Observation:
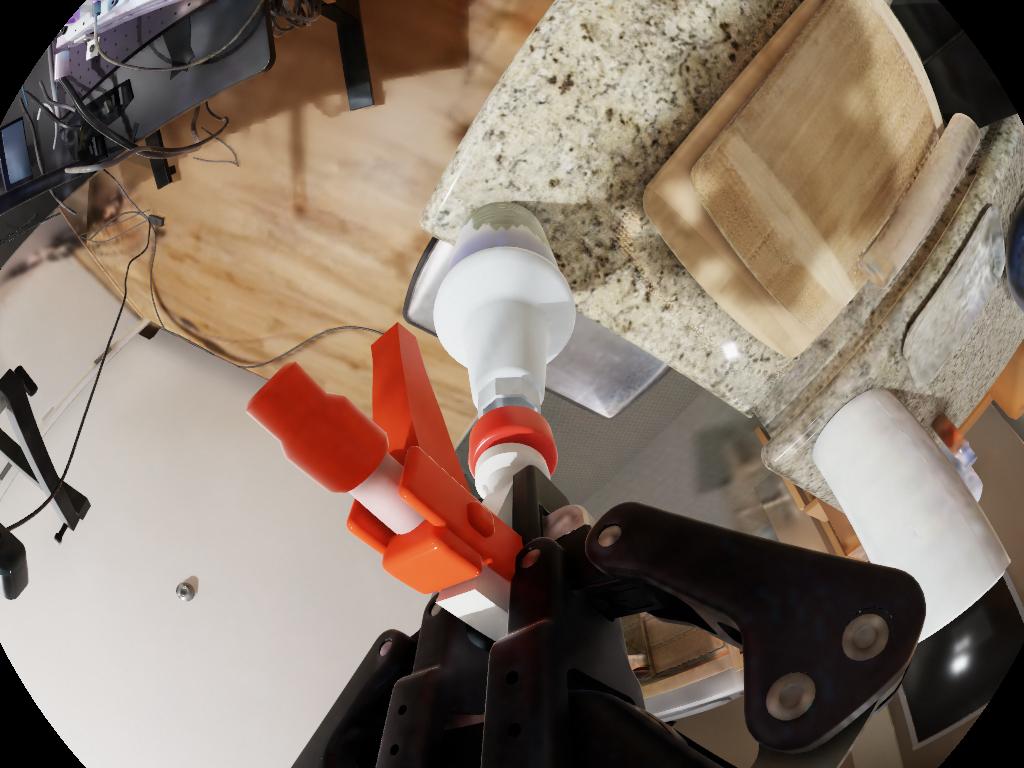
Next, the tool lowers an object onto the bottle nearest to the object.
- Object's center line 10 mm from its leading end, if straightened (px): [512, 460]
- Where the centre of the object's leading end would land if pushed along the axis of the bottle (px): [510, 421]
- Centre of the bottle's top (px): [509, 418]
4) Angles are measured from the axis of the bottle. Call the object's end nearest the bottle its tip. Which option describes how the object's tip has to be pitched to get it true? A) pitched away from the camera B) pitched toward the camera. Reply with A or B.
B
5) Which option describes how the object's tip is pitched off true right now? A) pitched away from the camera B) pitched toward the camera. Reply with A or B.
A
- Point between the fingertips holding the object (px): [518, 504]
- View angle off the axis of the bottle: 43°
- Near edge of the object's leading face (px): [509, 405]
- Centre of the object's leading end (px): [511, 441]
